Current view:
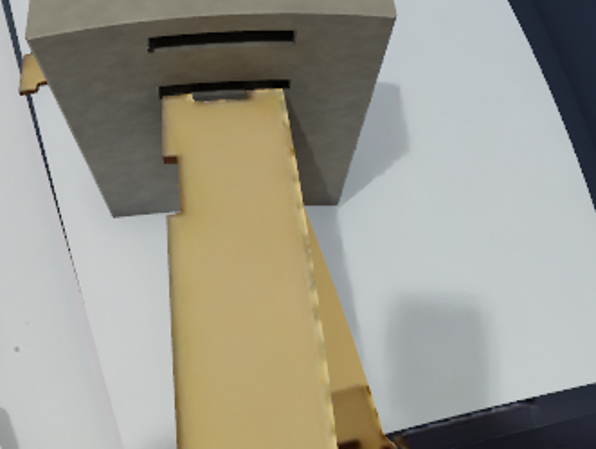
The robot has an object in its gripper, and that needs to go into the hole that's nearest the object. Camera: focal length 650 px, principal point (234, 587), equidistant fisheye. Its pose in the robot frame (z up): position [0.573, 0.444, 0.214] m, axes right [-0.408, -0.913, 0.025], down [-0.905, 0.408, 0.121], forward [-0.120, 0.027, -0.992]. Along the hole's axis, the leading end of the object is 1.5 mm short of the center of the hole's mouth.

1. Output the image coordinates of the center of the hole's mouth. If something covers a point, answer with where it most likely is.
(224, 88)
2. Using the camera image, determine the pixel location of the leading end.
(222, 94)
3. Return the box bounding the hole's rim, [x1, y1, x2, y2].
[156, 79, 291, 99]
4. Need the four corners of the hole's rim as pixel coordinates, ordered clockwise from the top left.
(156, 86), (291, 79), (290, 92), (158, 99)
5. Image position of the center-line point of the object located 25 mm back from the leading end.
(230, 176)
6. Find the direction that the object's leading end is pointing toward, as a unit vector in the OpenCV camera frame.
[-0.07, -0.99, 0.09]
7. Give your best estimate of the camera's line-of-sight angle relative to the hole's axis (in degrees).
53 degrees
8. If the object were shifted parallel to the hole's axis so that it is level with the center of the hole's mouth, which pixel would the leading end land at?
(222, 89)
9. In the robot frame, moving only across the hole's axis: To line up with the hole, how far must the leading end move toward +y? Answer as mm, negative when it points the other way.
0
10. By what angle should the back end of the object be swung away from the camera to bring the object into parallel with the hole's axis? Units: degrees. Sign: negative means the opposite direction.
12
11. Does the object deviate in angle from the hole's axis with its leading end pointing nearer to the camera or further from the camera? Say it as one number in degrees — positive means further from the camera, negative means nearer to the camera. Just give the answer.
12
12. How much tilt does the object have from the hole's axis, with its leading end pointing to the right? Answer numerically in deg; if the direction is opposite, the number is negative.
-1
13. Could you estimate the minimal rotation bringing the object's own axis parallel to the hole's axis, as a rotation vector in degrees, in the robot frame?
[-4, -11, -1]
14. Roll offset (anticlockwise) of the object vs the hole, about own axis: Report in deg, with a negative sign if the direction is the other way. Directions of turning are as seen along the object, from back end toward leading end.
0
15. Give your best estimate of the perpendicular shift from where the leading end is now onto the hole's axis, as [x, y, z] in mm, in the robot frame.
[-0.1, -0.3, 0.4]
